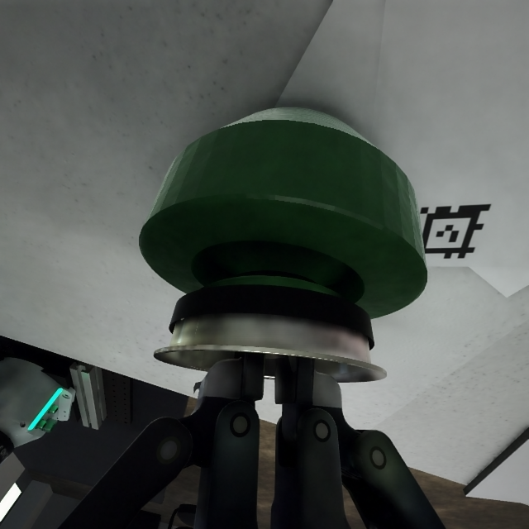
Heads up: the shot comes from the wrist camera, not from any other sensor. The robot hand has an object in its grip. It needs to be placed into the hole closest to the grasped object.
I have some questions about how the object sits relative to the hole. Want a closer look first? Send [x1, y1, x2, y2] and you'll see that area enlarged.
[140, 170, 450, 480]
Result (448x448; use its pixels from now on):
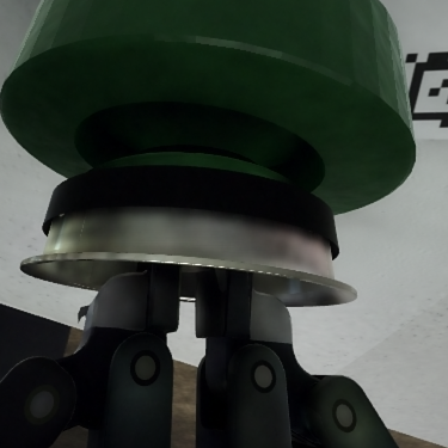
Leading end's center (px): [192, 176]
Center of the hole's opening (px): [195, 168]
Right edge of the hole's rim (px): [317, 187]
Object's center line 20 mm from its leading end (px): [188, 244]
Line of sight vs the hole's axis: 67.8 deg
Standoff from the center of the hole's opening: 5 mm
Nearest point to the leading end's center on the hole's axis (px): [192, 183]
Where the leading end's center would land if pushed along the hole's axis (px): [195, 161]
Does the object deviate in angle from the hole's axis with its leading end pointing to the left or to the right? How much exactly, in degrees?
4.3 deg left
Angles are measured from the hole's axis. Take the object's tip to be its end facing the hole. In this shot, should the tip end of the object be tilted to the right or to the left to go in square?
It should be tilted to the right.
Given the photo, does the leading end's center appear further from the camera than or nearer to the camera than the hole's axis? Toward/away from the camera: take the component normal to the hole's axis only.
Nearer
